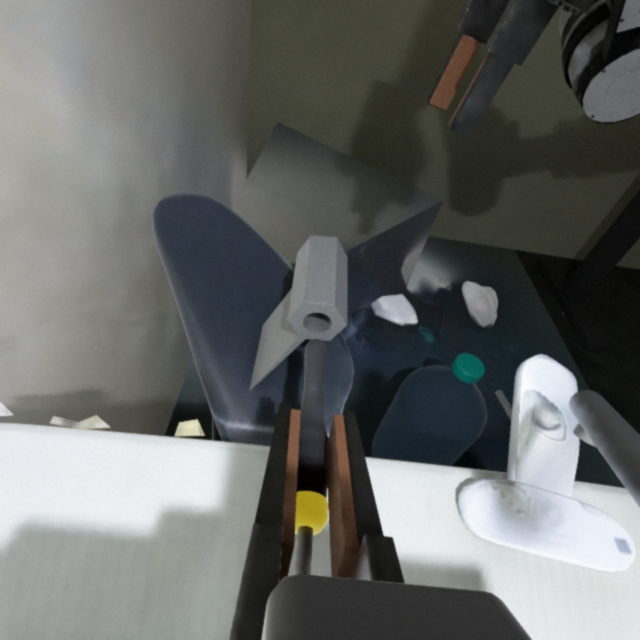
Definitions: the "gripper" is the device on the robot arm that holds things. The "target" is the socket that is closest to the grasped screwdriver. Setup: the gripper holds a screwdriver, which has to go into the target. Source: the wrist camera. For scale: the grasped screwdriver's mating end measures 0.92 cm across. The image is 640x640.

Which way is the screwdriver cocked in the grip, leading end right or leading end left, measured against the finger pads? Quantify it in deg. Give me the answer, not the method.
0°
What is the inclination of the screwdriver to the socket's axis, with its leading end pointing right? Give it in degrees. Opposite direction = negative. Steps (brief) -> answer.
Leading end at (316, 343)
50 mm back along its center line: (310, 443)
If it were straight, that would be at (308, 453)
The difference has a component of 1.3 px right
At about 2.96 px/mm, that's 1.3 / 2.96 = 0.4 mm
Its rear end leans asin(0.4 / 50) = 0° that way
Answer: 0
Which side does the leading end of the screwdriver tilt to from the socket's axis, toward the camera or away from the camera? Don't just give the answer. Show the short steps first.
If it were straight, the screwdriver would be seen about 49° from end-on
It's seen about 42° from end-on
Its rear end leans 49 - 42 = 7° toward the camera, so its leading end points away from the camera
Answer: away
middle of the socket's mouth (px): (317, 322)
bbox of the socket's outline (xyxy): [302, 312, 331, 332]
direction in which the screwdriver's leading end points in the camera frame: [0.03, -0.62, 0.78]
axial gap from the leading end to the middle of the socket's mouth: 12.1 mm
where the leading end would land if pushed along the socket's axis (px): (317, 323)
